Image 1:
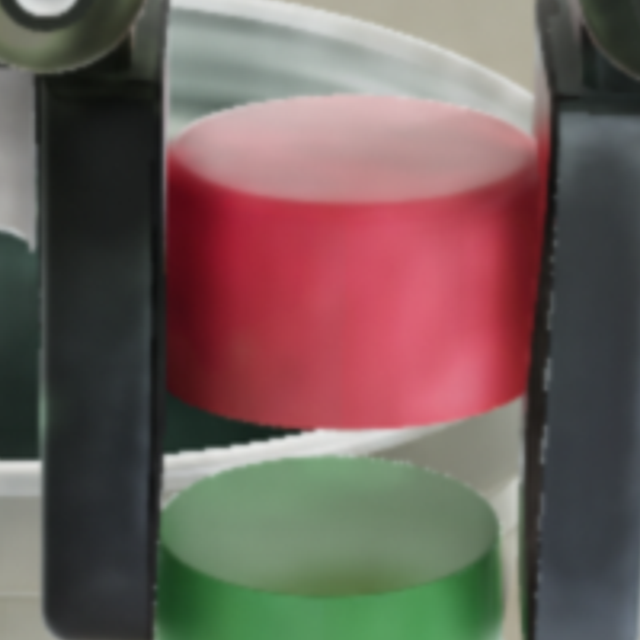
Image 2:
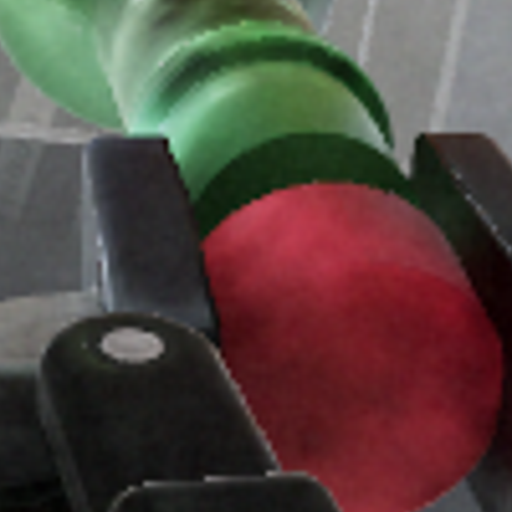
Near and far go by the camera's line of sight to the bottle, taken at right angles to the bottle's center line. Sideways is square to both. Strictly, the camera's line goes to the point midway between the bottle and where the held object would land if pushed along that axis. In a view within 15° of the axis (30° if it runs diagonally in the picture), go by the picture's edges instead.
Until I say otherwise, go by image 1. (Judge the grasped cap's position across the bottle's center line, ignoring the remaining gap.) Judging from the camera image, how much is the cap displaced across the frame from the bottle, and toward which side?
1.2 mm toward the right
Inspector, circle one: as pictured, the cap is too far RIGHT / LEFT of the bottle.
Right
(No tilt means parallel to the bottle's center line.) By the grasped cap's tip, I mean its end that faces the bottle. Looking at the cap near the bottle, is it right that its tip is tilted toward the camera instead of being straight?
Yes
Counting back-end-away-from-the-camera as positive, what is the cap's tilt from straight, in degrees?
4.4 degrees
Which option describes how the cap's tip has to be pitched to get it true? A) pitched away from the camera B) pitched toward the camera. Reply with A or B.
A
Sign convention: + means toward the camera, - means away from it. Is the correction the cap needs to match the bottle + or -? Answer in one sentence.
The correction is +.
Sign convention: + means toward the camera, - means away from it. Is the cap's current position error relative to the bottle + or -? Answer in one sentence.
The error is -.
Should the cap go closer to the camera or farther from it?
Closer
